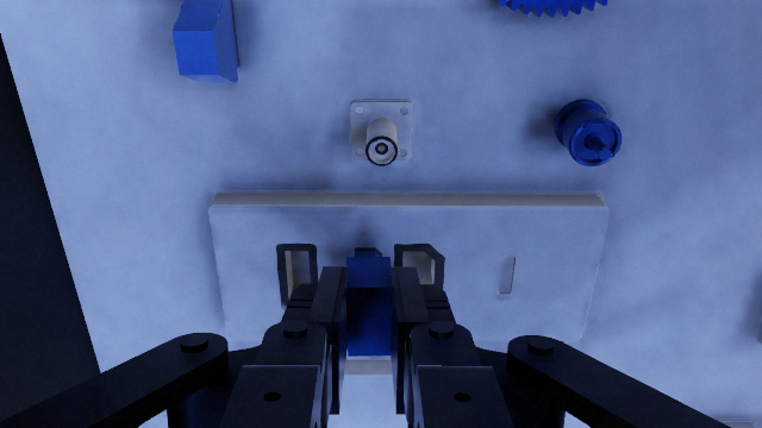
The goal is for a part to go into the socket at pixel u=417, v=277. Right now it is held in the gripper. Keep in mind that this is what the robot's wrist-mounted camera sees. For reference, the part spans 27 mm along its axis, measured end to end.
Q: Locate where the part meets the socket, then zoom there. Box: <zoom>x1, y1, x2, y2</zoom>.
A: <zoom>250, 150, 500, 400</zoom>
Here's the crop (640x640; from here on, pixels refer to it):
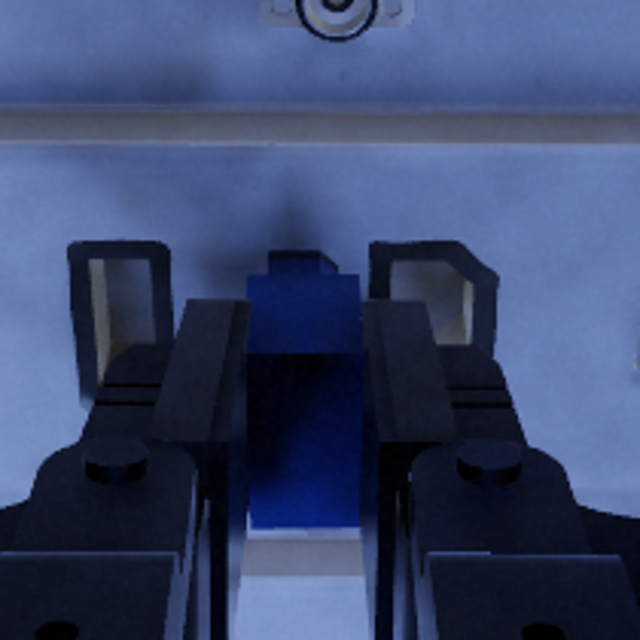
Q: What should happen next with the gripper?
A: Swing the part's tail end 5° to the far side, pivoting on its leading end. Shift the part 14.8 mm right and 4.6 mm to the far side. Then push it straight in.
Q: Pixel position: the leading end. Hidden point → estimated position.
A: (304, 313)
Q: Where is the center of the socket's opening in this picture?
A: (429, 326)
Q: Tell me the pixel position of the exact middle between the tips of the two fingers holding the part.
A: (304, 412)
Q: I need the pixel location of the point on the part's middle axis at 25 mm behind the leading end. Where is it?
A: (304, 433)
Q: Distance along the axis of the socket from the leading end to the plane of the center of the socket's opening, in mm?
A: 3.2 mm
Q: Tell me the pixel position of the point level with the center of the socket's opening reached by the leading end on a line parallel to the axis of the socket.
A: (305, 298)
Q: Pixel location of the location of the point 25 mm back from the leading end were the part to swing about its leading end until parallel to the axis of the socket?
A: (299, 449)
